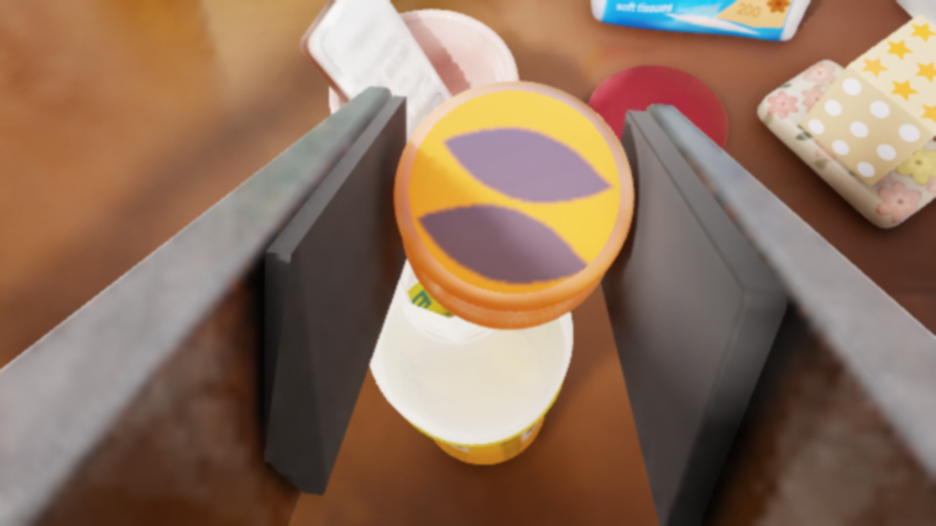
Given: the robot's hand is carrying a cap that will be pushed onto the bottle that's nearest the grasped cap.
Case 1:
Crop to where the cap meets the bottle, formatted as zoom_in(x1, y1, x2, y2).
zoom_in(320, 70, 700, 450)
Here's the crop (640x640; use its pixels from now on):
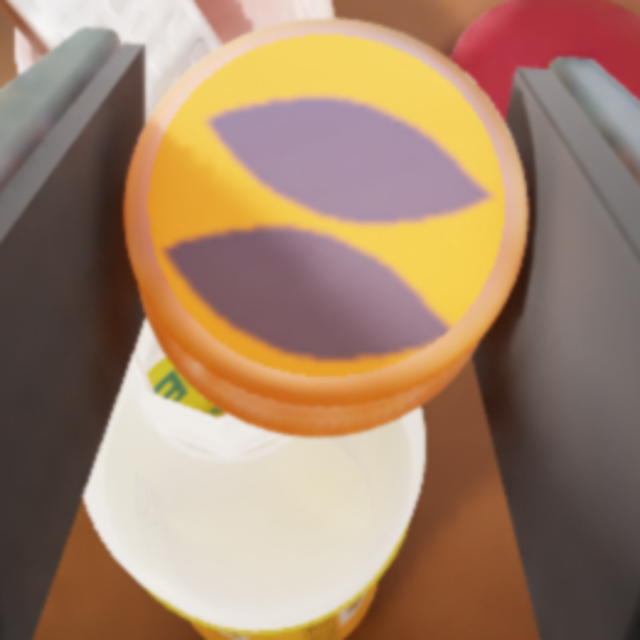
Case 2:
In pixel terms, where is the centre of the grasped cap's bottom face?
[315, 262]
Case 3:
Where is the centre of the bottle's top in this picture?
[218, 324]
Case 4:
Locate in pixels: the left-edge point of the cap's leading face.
[142, 288]
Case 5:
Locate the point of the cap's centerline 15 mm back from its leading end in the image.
[322, 218]
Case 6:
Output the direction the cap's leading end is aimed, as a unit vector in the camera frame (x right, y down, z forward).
[0.03, 0.17, 0.98]
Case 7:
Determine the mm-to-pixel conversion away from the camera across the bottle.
7.1
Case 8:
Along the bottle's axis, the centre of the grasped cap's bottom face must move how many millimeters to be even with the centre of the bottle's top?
32.5 mm
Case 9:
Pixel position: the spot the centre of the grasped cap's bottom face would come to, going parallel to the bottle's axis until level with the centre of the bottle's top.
[315, 365]
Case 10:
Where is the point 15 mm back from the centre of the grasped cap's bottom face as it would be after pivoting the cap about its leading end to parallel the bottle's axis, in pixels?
[315, 187]
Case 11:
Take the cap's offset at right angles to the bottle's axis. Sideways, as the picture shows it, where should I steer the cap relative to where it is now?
Further left
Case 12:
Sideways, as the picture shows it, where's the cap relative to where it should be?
Too far right
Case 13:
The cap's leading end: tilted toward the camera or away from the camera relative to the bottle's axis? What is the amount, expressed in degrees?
away, 10.6°
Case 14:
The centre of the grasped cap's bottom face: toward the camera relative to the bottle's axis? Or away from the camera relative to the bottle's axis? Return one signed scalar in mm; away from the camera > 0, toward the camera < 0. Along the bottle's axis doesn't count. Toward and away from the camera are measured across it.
-7.6
